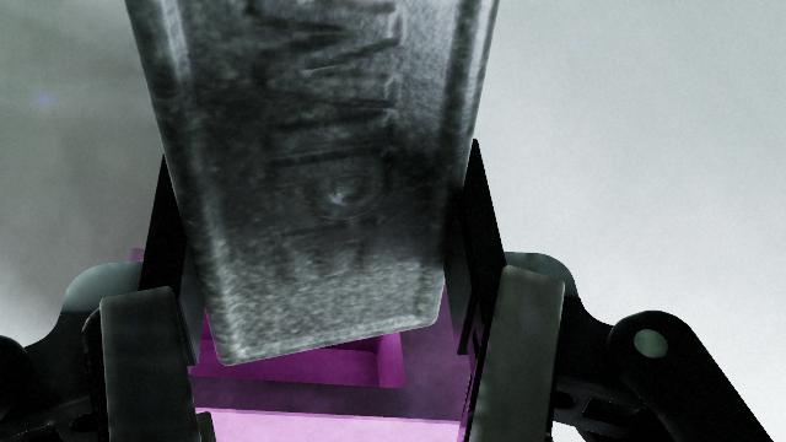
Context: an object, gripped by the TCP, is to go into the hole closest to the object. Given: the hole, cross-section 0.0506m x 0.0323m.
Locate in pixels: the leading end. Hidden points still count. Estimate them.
[319, 291]

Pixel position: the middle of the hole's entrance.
[299, 329]

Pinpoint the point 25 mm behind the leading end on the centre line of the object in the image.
[316, 224]

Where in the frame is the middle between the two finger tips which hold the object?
[326, 166]

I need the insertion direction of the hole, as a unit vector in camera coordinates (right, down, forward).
[-0.21, 0.77, 0.60]

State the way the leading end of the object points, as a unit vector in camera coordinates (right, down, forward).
[-0.06, 0.64, 0.77]

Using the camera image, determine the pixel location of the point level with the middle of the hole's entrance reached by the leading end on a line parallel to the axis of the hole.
[312, 325]

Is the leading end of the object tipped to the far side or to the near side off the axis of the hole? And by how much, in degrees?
far side, 13°

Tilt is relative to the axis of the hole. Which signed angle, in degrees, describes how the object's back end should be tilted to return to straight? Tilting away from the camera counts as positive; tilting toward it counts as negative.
+13°

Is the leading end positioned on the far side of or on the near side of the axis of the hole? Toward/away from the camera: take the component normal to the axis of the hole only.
far side

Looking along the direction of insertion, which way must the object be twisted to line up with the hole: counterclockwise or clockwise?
clockwise

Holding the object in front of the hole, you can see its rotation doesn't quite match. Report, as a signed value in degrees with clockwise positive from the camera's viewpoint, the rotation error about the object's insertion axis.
-11 degrees

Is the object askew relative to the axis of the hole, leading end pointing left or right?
right

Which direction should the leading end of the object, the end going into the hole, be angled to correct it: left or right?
left

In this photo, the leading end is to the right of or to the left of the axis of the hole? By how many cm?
right, 0.3 cm

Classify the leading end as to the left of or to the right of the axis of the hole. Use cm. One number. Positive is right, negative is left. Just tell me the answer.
+0.3

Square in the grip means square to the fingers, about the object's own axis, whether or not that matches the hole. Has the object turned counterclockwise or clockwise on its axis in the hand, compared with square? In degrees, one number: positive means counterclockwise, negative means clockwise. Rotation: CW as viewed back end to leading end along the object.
+11
